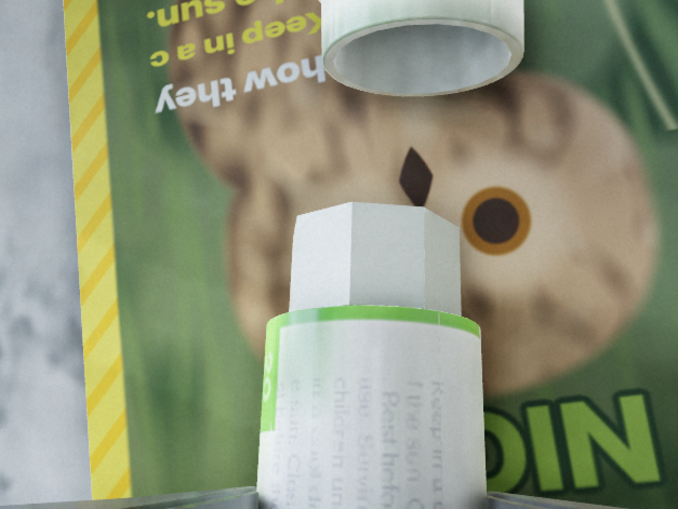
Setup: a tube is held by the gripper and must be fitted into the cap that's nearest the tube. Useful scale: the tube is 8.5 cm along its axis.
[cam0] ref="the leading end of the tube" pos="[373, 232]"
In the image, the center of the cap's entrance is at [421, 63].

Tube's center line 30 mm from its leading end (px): [370, 452]
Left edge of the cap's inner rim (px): [333, 65]
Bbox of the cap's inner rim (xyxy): [334, 24, 509, 93]
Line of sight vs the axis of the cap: 68°
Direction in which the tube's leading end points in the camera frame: [0.03, -0.95, 0.31]
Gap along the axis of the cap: 25 mm
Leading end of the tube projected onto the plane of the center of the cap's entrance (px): [373, 64]
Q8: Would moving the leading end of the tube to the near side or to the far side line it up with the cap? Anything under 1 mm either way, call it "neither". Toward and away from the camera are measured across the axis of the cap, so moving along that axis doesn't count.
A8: neither
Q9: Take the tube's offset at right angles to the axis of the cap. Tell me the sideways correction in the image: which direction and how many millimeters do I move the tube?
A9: Right, 7 mm
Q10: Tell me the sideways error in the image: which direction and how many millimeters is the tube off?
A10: Left, 7 mm
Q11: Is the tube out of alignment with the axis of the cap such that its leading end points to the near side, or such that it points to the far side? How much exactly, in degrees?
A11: Far side, 11°
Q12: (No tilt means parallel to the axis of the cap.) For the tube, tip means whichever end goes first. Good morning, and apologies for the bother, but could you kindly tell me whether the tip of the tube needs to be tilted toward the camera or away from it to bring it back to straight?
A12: Toward
